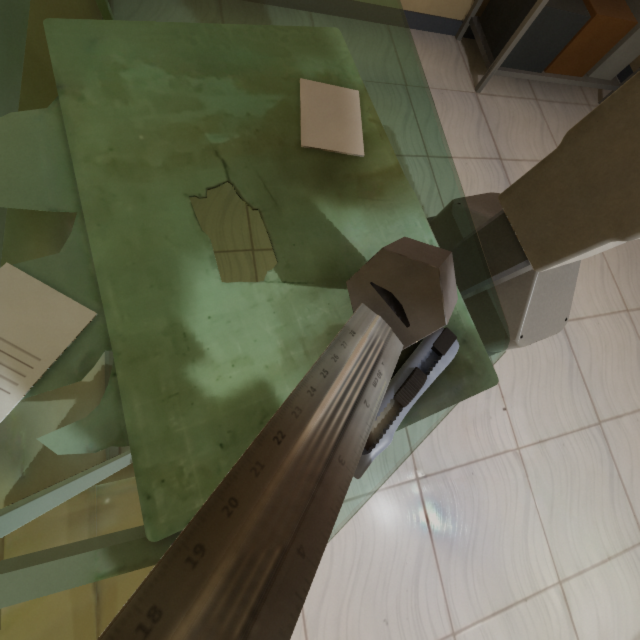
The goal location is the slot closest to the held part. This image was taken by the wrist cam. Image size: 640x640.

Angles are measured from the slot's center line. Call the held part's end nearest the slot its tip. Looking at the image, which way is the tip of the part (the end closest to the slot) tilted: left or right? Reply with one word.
left
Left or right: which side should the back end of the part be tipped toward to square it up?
Left
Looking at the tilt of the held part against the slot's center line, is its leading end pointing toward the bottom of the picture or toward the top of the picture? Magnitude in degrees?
4.1° up
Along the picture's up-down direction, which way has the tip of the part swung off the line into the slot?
Upward
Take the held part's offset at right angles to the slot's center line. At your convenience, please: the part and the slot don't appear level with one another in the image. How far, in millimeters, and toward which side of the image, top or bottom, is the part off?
Toward the bottom, 1.5 mm
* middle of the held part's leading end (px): (383, 323)
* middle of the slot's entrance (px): (392, 302)
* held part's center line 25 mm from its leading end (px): (369, 349)
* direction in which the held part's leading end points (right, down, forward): [0.44, -0.46, 0.77]
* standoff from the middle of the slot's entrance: 27.6 mm
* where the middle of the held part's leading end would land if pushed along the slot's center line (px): (399, 305)
